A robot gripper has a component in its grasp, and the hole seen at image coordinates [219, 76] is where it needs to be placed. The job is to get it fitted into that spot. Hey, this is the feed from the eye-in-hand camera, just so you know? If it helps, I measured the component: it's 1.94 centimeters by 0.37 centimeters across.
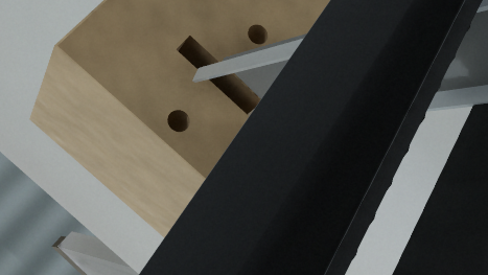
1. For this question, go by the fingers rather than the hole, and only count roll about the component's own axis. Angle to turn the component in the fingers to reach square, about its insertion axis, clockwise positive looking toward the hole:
+6°

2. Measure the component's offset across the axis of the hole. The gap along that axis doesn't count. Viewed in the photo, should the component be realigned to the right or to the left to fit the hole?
Left

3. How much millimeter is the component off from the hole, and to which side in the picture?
1.9 mm to the right

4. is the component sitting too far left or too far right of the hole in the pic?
too far right

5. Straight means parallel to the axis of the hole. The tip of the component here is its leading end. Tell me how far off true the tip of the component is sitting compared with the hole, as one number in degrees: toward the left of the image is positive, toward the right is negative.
10°

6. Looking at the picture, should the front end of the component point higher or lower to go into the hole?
lower

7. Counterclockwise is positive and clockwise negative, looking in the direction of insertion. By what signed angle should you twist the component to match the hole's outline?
-17°

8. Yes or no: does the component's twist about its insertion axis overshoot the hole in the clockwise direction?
No

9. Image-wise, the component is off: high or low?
Low

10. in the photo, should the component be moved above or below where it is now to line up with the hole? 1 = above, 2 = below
1

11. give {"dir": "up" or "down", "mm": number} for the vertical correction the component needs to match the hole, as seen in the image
{"dir": "up", "mm": 6.0}
